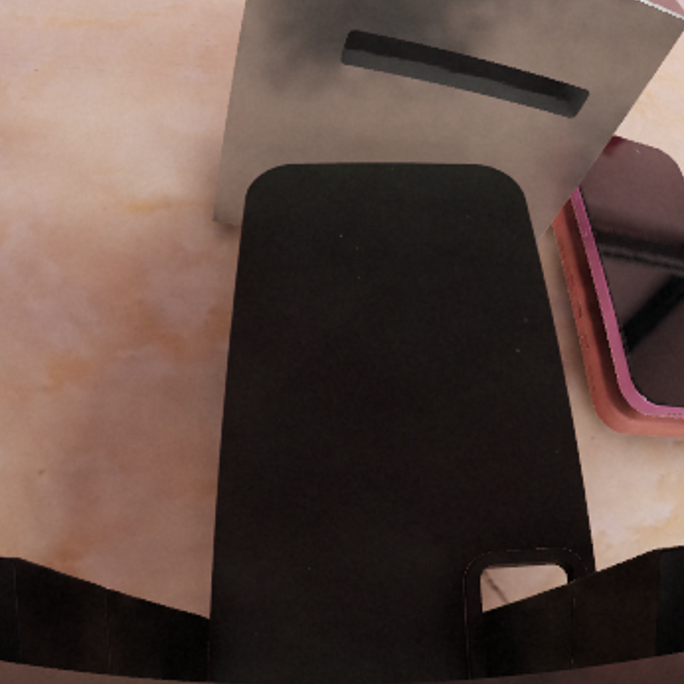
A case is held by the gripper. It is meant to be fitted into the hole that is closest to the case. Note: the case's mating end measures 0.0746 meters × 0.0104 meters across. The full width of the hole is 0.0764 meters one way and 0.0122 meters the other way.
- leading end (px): (384, 173)
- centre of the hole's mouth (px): (471, 74)
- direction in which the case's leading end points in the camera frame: [-0.01, -0.86, 0.51]
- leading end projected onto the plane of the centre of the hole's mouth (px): (379, 114)
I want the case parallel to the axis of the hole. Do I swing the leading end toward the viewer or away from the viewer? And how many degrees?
0°
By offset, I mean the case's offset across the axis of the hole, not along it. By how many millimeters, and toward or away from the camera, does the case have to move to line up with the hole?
9.9 mm toward the camera.
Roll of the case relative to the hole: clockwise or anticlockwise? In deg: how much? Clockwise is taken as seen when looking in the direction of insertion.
anticlockwise, 14°
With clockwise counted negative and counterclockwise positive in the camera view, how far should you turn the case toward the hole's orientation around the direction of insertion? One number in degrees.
-14°
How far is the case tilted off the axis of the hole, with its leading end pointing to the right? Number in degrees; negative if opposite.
0
